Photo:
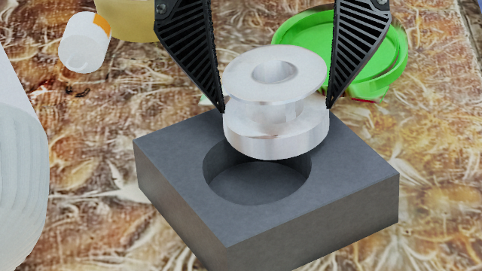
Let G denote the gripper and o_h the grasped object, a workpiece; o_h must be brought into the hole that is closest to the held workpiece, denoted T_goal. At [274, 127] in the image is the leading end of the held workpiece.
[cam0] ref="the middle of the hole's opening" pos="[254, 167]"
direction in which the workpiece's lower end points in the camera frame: [0.05, 0.83, 0.55]
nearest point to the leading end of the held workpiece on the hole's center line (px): [254, 159]
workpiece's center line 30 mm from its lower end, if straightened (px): [272, 76]
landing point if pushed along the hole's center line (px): [274, 135]
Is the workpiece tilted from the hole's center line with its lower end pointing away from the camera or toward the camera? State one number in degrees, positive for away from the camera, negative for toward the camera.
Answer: -4.0
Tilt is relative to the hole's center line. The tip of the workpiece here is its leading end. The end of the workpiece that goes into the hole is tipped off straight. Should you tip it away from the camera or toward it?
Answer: away
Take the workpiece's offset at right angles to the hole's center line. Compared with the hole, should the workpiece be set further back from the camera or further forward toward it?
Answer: Further forward
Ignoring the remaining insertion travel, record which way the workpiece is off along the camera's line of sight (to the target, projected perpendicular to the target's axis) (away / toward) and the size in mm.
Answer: Away, 23.3 mm
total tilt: 4.0°
